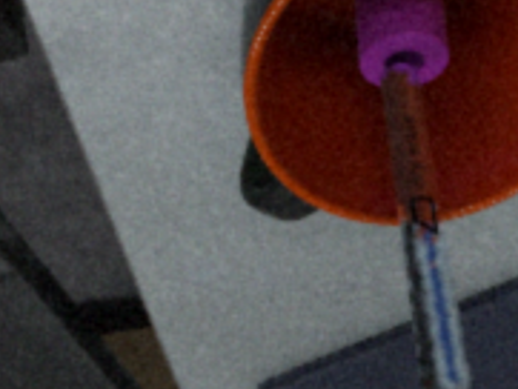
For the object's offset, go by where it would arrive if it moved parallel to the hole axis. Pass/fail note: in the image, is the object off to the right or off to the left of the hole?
Off to the left
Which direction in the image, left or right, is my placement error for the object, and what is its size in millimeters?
Left, 1.7 mm
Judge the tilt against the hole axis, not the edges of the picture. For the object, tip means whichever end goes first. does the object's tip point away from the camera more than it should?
yes
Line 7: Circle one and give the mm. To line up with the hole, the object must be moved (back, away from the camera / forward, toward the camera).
Back, away from the camera, 2.2 mm
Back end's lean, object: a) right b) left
a
